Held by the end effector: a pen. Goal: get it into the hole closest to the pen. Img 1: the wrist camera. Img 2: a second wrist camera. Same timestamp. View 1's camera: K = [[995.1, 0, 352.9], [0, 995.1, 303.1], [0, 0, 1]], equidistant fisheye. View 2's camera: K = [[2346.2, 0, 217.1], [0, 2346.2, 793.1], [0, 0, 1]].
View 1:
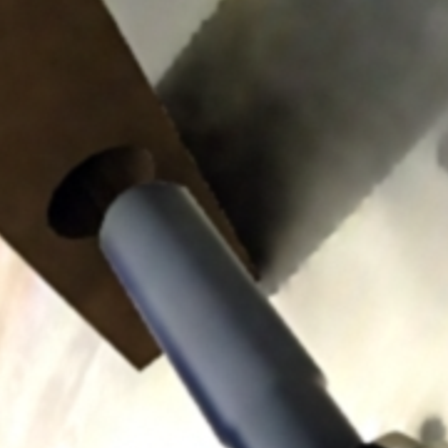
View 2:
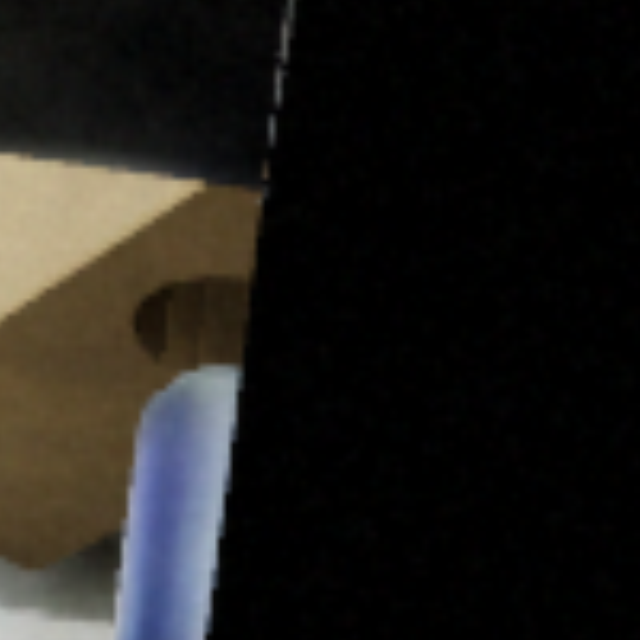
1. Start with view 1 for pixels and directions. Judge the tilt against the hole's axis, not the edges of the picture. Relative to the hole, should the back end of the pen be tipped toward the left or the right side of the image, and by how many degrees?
Toward the right side, 2.7 degrees
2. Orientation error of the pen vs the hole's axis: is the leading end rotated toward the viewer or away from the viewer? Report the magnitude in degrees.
6.4 degrees away
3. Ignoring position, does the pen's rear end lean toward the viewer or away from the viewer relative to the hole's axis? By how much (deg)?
6.4 degrees toward
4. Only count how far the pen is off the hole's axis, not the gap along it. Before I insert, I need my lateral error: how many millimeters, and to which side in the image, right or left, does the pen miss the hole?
2.4 mm, right
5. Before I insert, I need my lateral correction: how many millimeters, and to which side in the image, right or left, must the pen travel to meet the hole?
2.4 mm, left
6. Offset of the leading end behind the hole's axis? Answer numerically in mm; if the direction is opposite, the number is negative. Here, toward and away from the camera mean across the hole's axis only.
+3.5
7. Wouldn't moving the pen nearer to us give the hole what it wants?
Yes
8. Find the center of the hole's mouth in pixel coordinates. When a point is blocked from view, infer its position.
(102, 193)
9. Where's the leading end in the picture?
(139, 211)
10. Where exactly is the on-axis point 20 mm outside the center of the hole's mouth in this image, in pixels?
(184, 305)
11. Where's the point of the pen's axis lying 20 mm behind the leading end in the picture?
(211, 319)
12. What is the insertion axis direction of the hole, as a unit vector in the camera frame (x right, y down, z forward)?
[-0.60, -0.69, 0.40]
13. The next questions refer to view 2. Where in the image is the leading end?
(232, 407)
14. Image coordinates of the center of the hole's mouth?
(240, 337)
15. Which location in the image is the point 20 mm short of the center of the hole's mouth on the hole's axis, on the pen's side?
(209, 596)
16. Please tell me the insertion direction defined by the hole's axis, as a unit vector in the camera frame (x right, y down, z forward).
[0.11, -0.93, 0.34]
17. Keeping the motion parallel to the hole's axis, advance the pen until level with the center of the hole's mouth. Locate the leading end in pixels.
(237, 368)
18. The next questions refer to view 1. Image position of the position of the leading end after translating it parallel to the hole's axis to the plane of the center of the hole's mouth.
(127, 195)
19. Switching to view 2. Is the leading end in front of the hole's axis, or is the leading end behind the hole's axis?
behind
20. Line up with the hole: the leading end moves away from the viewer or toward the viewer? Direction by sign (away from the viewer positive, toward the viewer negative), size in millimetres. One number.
-4.2
